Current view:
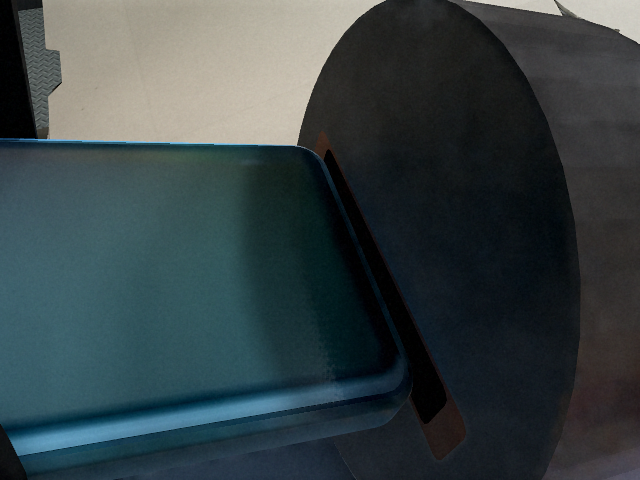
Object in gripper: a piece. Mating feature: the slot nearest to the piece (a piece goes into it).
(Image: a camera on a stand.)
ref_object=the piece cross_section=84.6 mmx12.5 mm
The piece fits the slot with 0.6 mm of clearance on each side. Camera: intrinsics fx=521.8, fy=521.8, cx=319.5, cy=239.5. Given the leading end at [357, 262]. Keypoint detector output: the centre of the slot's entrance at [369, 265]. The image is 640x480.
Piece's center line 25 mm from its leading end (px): [266, 268]
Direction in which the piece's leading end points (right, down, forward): [0.93, -0.04, 0.37]
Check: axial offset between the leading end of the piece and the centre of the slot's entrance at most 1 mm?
No
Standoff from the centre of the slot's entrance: 4.1 mm
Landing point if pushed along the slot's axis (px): [371, 261]
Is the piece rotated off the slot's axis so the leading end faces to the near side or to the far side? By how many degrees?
1° to the near side
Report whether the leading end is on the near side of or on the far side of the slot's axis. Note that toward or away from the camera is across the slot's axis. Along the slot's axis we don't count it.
Near side
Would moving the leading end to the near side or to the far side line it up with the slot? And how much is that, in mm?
1.3 mm to the far side
